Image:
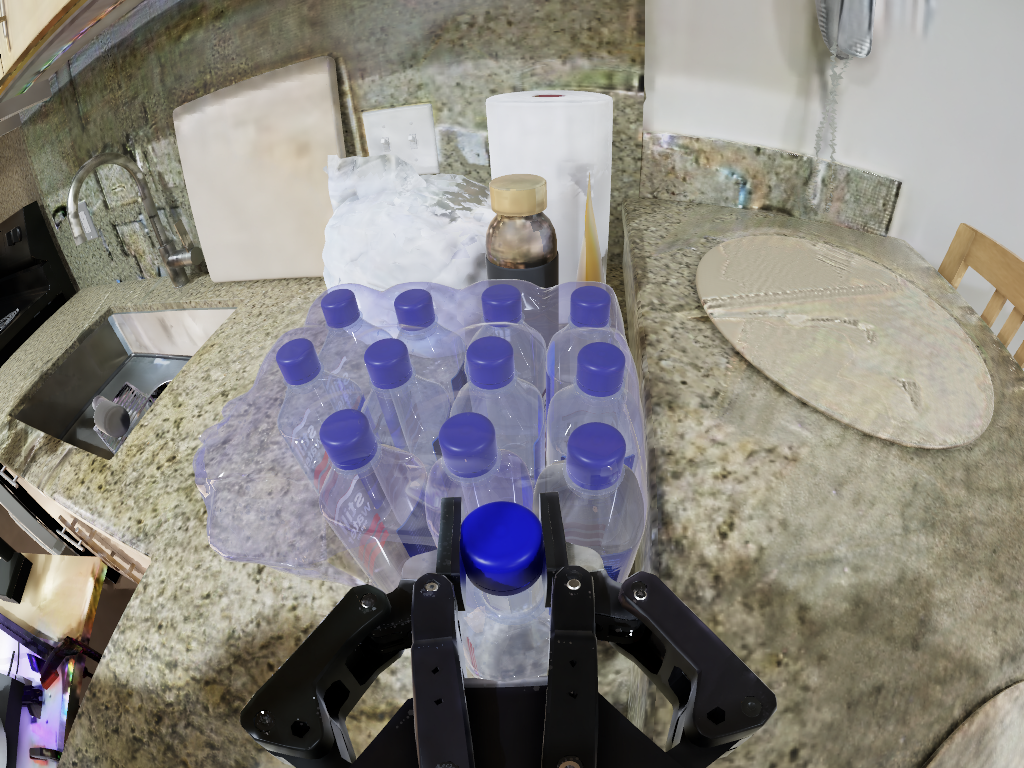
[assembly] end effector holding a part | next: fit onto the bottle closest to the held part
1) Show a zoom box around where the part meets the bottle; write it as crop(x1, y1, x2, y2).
crop(450, 480, 580, 610)
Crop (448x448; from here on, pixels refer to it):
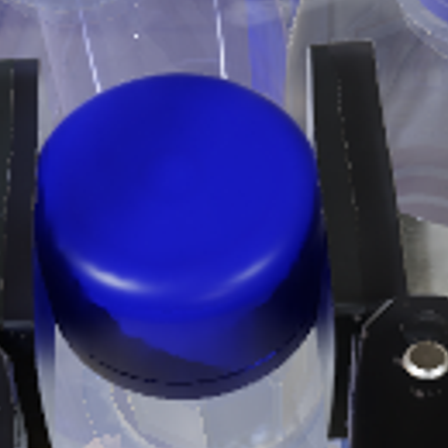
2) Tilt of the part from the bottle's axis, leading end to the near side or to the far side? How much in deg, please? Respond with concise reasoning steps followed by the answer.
If it were straight, the part would be seen about 26° from end-on
It's seen about 31° from end-on
Its back end leans 31 - 26 = 5° to the far side, so its leading end points to the near side
Final answer: 5° to the near side
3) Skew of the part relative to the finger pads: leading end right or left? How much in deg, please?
3° right
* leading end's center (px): (186, 280)
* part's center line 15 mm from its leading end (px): (175, 205)
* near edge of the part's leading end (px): (205, 400)
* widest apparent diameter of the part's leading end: 275 px
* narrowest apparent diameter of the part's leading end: 230 px
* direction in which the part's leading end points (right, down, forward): [0.06, 0.80, 0.60]
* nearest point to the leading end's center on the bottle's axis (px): (203, 280)
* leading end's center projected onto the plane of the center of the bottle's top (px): (192, 314)
